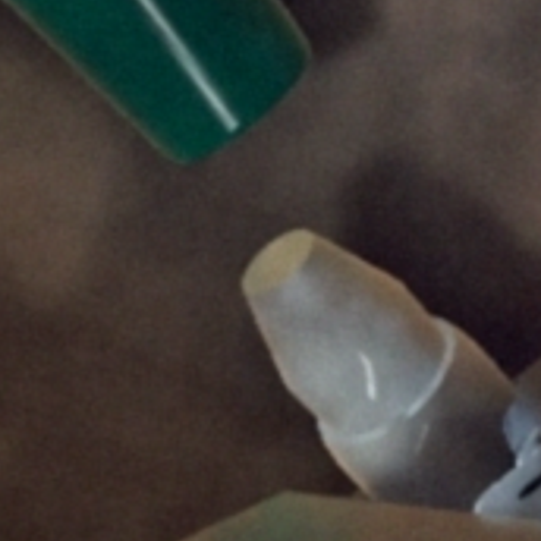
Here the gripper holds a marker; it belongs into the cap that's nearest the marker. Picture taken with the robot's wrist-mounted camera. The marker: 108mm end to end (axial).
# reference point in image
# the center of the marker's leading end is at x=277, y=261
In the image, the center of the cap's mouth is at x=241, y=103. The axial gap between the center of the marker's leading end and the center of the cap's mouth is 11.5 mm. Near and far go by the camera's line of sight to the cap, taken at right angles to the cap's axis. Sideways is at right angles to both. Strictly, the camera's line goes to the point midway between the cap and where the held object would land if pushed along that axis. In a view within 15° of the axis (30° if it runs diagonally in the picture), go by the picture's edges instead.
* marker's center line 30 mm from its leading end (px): x=463, y=463
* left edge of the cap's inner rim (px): x=177, y=156
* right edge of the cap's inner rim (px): x=303, y=50
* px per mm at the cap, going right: 11.2
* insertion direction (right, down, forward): [-0.54, -0.67, -0.50]
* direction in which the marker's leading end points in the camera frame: [-0.52, -0.63, -0.58]
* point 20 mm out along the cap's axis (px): x=376, y=263
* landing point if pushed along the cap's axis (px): x=191, y=165
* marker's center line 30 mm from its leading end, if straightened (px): x=469, y=478
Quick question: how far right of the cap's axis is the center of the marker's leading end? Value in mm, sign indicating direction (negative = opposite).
-7
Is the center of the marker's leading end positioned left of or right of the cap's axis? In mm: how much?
left, 7 mm
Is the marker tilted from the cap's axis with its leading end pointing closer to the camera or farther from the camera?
closer
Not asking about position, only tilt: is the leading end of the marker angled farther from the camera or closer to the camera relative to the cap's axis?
closer
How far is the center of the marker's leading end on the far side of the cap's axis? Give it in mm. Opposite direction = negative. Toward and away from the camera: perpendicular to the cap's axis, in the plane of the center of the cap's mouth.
-5
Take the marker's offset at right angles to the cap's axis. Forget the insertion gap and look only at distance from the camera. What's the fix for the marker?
Move it away from the camera.
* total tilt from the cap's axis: 6°
